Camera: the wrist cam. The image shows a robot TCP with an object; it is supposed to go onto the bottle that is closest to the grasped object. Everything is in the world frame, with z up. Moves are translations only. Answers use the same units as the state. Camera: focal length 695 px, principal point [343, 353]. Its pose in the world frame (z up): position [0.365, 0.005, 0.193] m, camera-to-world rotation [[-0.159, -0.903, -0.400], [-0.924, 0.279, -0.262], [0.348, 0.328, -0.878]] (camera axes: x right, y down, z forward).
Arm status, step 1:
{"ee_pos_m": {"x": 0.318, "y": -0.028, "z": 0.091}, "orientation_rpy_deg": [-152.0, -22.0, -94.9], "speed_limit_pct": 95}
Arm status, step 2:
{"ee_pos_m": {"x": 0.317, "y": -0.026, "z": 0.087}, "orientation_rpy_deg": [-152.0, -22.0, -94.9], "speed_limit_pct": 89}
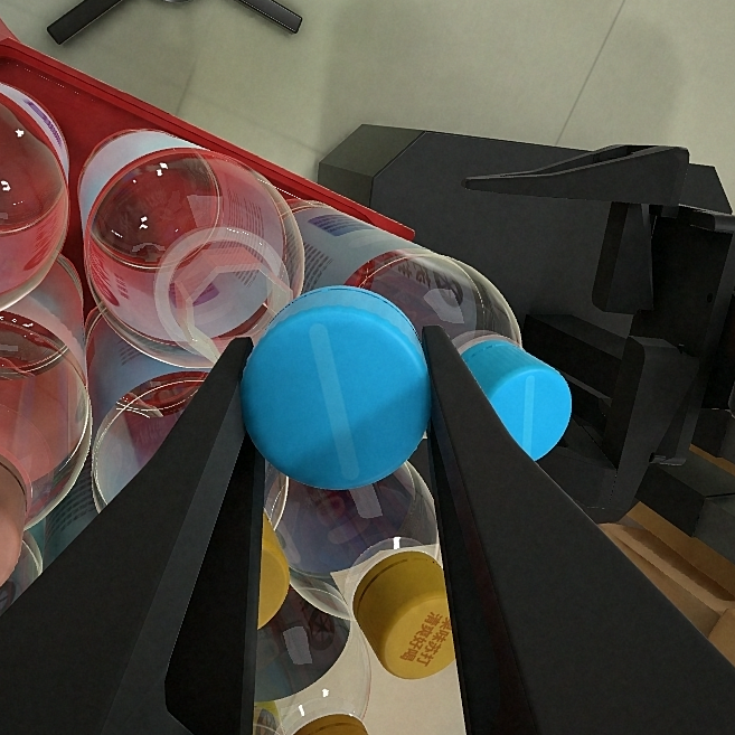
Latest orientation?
[-152.0, -22.0, -94.9]
